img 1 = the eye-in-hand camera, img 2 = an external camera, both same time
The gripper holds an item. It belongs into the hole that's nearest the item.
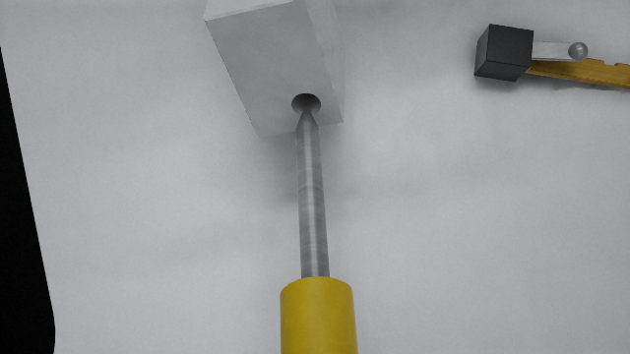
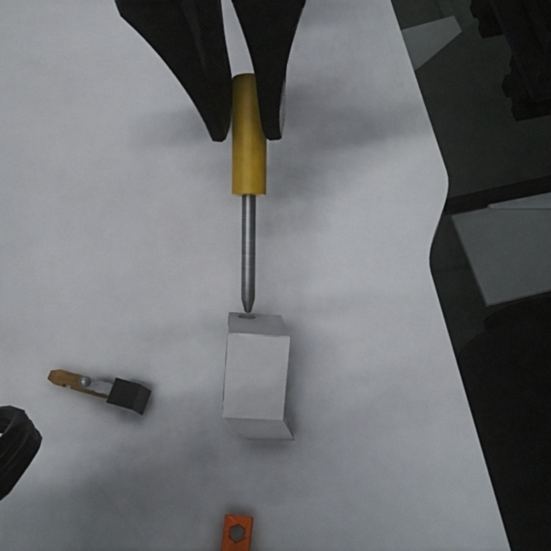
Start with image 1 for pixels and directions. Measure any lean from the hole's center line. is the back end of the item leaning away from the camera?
yes

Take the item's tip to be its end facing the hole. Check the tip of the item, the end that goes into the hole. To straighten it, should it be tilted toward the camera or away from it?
Away from it

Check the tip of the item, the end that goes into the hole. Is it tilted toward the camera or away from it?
Toward the camera

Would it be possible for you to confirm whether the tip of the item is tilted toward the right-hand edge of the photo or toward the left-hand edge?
It is tilted toward the left-hand edge.

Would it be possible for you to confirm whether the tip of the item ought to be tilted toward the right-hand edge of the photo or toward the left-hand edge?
It ought to be tilted toward the right-hand edge.

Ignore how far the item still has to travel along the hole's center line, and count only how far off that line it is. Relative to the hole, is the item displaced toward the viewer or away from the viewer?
Away from the viewer

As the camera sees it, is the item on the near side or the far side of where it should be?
the far side
